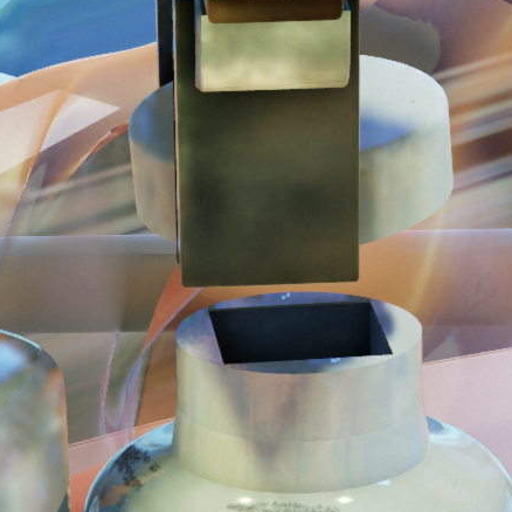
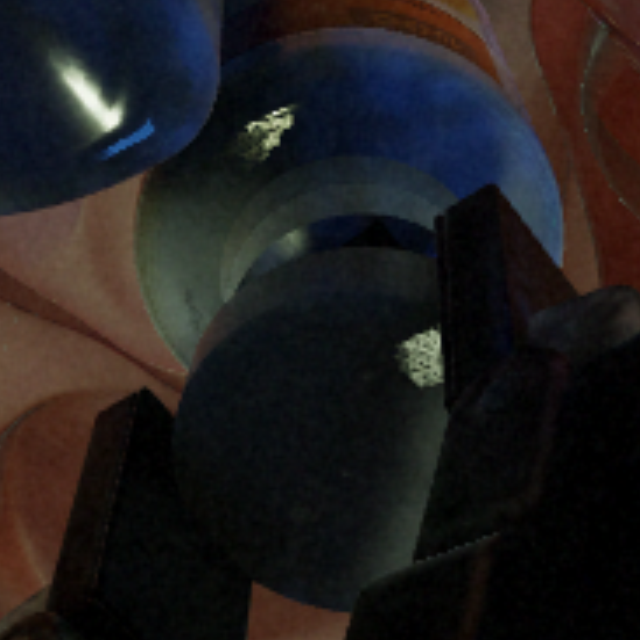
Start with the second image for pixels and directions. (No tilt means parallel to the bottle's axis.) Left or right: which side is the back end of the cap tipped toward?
Left
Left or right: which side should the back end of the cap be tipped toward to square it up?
Right
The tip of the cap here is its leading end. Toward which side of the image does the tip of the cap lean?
Right
